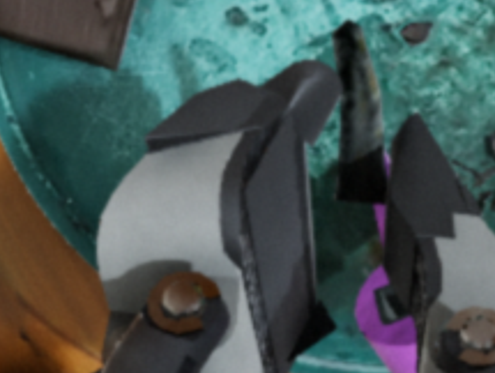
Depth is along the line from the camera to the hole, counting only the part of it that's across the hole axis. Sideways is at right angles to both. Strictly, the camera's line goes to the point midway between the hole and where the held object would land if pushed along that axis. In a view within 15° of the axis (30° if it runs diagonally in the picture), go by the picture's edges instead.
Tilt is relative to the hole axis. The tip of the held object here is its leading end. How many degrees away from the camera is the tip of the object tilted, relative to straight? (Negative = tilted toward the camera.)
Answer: 11.0°
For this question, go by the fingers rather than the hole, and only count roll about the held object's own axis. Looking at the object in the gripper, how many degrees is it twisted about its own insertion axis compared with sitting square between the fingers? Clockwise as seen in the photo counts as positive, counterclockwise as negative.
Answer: 6.2°
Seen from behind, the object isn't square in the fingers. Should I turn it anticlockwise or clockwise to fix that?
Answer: anticlockwise
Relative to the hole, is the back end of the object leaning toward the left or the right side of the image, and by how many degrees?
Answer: Toward the right side, 18.3 degrees
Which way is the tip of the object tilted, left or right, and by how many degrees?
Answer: Left, 18.3 degrees
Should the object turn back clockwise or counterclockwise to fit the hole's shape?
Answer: counterclockwise
